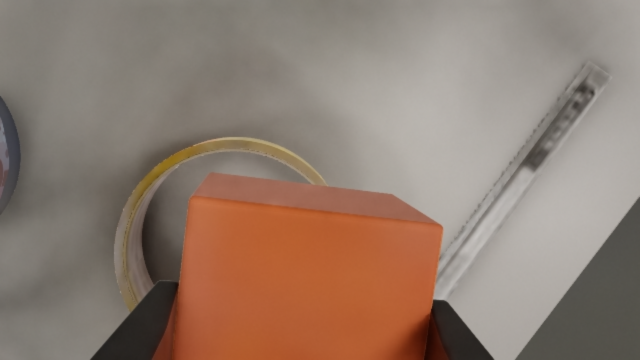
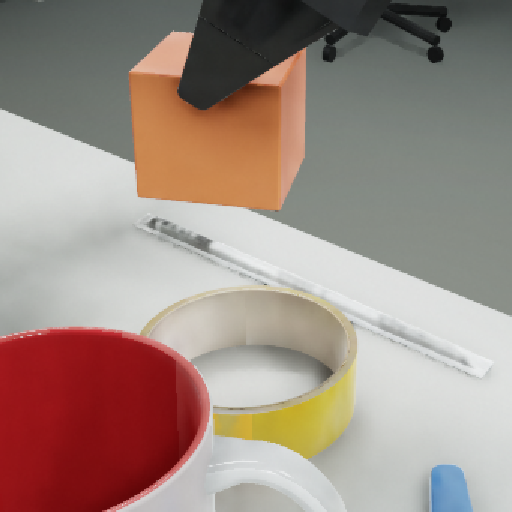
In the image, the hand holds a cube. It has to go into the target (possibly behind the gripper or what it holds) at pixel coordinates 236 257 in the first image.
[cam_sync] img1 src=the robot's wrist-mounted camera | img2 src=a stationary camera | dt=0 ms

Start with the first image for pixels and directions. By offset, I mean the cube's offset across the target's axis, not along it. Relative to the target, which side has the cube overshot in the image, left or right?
Right

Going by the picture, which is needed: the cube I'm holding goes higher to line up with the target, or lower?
lower

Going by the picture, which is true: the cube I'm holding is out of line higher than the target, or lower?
higher
